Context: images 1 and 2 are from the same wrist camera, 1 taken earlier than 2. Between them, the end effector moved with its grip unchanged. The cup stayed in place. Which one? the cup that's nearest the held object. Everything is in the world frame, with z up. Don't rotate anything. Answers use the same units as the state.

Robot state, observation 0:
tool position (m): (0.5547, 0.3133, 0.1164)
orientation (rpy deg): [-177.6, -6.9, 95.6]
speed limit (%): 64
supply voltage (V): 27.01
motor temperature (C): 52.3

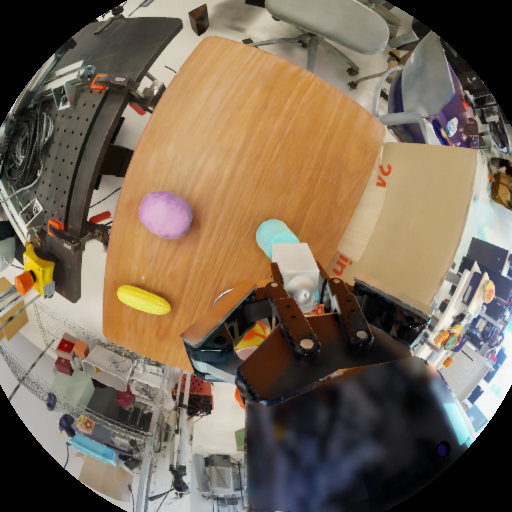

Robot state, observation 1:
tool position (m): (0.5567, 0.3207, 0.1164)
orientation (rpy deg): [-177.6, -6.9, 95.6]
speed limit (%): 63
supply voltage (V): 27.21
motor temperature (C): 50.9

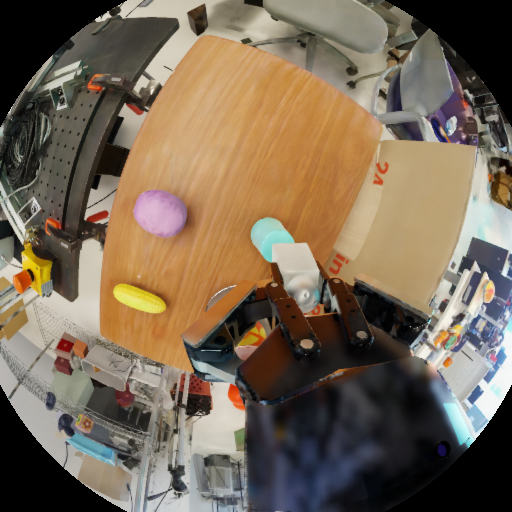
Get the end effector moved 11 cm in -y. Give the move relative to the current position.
(0.0000, -0.1100, 0.0000)
